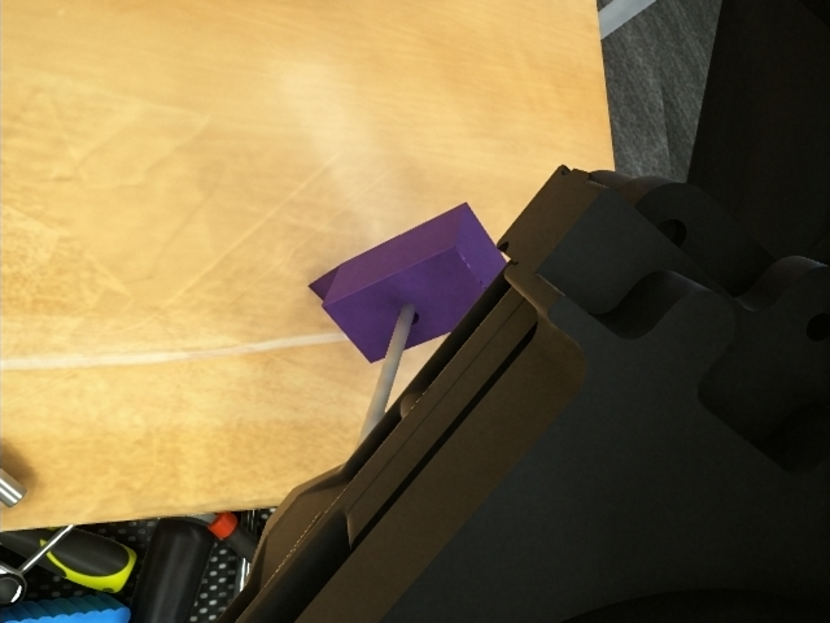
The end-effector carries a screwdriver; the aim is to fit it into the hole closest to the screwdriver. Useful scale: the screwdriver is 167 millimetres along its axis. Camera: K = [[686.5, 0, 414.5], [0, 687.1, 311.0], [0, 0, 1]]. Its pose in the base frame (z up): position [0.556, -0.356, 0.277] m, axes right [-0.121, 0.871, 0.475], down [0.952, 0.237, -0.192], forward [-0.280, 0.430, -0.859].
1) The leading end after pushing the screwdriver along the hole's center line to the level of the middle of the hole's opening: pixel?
(411, 301)
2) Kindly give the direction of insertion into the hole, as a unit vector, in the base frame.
[-0.83, 0.35, -0.45]
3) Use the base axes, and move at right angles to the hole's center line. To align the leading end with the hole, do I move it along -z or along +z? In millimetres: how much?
5.2 mm -z
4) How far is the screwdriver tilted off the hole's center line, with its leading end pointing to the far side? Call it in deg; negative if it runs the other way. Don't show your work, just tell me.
1
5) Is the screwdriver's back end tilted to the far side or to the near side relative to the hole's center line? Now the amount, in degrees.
1 degree to the near side
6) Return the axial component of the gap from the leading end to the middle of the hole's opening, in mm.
3.0
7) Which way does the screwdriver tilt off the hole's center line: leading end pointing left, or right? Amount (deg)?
0 degrees
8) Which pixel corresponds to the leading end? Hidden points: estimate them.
(409, 307)
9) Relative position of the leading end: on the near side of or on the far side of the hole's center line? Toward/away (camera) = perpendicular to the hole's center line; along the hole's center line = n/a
near side
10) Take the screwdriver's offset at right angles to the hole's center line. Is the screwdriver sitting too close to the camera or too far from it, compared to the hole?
Too close
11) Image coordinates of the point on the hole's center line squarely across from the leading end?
(406, 322)
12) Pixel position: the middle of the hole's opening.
(408, 316)
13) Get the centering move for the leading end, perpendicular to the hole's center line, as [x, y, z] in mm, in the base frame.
[3.8, 2.4, -5.2]
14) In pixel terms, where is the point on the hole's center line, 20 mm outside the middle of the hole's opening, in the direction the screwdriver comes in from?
(396, 355)
